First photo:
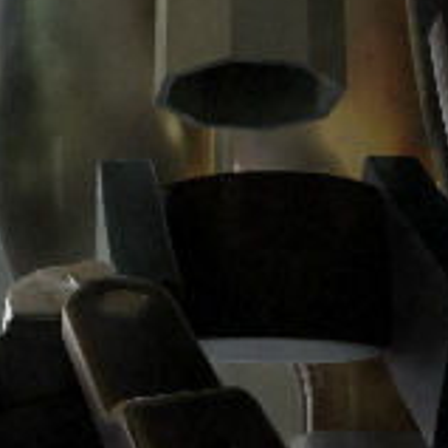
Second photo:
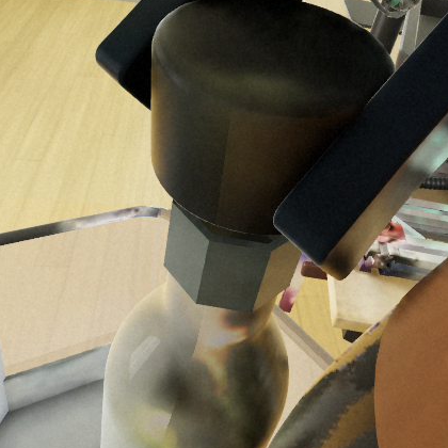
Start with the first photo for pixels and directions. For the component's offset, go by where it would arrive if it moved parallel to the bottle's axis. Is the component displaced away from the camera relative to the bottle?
Yes
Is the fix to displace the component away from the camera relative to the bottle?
No
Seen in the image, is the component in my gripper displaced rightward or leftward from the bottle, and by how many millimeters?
Rightward, 2.3 mm
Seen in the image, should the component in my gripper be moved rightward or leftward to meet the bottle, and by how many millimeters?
Leftward, 2.3 mm
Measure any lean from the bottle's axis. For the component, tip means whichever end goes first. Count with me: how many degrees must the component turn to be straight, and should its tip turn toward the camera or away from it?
6 degrees, away from the camera.
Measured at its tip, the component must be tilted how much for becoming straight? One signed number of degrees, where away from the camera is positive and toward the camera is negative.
+6°
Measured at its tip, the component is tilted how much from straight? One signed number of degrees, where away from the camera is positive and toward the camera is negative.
-6°
